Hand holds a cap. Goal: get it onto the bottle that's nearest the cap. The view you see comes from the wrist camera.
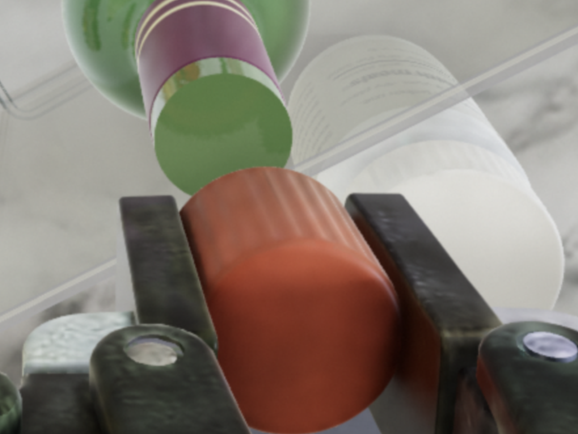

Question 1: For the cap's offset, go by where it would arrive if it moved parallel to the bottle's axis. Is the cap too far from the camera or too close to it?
Too far from the camera, by 1.8 mm.
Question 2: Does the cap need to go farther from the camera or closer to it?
Closer to the camera, by 1.8 mm.
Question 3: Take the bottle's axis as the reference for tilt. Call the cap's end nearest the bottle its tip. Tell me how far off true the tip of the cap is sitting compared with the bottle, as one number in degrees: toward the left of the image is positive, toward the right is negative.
3.4°
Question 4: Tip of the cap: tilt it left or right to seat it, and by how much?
Right by 3.4°
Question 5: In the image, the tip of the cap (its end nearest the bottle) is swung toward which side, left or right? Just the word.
left
